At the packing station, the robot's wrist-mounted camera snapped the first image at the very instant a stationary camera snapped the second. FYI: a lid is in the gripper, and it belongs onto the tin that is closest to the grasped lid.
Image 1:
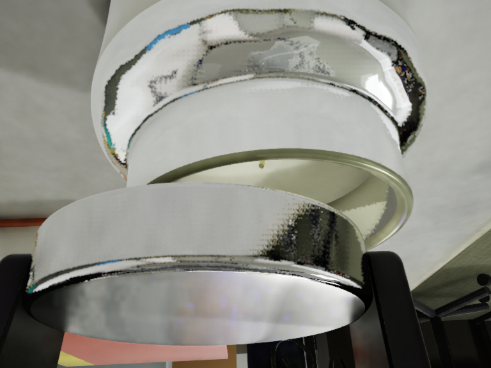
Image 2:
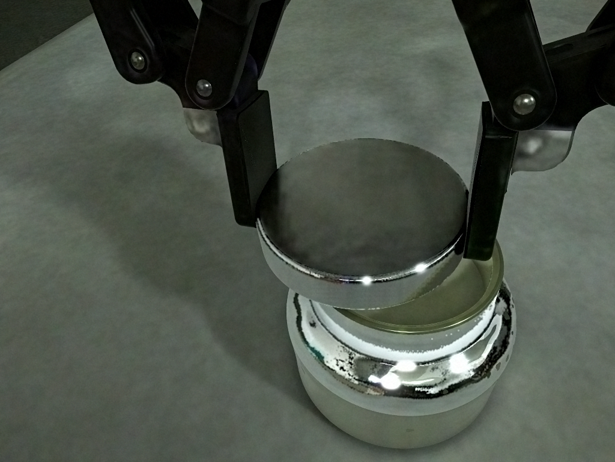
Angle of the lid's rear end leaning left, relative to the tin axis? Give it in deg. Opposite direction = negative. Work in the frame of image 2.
1

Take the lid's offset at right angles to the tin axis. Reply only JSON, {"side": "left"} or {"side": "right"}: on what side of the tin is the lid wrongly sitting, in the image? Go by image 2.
{"side": "left"}

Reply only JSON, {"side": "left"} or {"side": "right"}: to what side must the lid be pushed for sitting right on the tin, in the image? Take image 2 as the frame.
{"side": "right"}

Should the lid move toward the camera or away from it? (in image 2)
toward

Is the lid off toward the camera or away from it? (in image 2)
away
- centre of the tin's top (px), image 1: [267, 231]
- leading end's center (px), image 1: [205, 258]
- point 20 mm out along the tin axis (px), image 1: [275, 327]
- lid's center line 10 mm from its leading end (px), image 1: [203, 307]
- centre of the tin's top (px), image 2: [402, 249]
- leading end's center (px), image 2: [361, 226]
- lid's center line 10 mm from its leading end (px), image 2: [360, 203]
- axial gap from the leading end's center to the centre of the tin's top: 6 mm
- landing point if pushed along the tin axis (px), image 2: [361, 239]
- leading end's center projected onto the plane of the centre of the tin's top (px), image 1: [205, 232]
